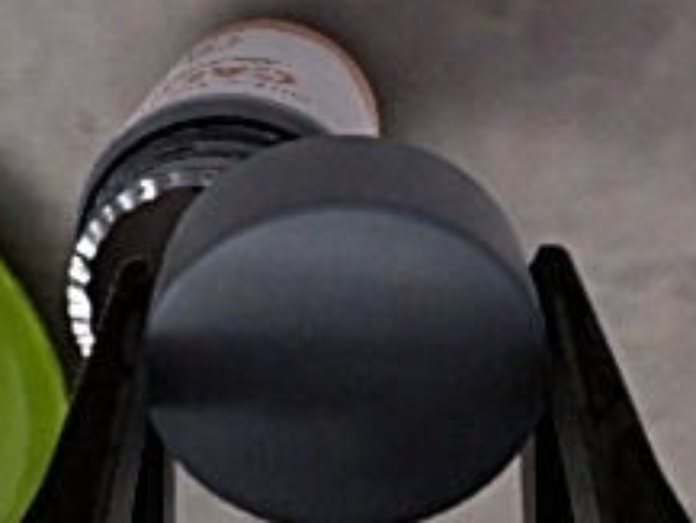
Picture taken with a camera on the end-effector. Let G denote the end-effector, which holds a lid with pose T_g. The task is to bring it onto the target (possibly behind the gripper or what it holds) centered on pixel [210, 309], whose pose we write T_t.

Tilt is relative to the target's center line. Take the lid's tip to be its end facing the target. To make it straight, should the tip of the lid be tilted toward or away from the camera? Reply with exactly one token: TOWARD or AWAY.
AWAY

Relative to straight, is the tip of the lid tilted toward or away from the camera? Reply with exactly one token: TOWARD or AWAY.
TOWARD

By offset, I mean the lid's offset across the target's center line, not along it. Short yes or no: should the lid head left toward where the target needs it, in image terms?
Yes

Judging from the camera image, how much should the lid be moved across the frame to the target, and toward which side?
17.8 mm toward the left

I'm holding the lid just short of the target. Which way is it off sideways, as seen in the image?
Right.

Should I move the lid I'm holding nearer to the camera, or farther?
I should move it farther.

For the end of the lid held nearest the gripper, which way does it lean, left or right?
right

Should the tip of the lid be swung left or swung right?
It should be swung right.

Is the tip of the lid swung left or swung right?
It's swung left.
